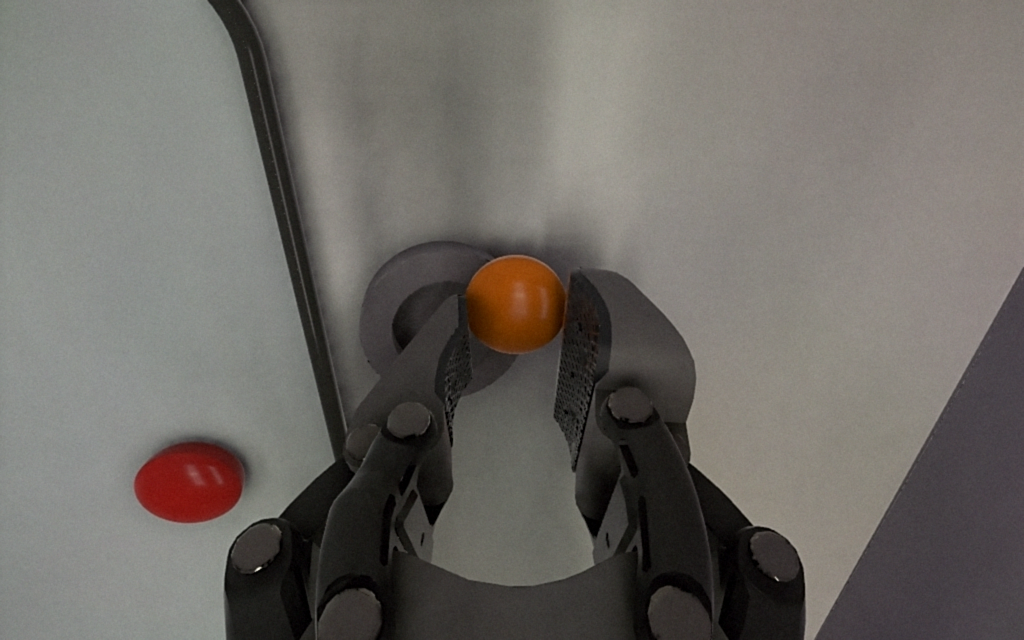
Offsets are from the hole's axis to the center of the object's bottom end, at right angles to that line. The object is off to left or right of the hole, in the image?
Right
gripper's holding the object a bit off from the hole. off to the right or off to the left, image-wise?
to the right
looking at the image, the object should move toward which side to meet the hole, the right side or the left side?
the left side
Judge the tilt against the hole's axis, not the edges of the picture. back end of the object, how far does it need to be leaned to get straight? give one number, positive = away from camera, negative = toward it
+5°
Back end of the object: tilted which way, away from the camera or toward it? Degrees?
Toward the camera, 5°
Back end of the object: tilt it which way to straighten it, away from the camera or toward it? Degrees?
Away from the camera, 5°
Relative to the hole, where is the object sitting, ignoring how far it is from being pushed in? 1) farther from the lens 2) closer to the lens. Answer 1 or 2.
2
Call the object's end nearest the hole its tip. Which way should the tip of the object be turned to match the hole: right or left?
Left
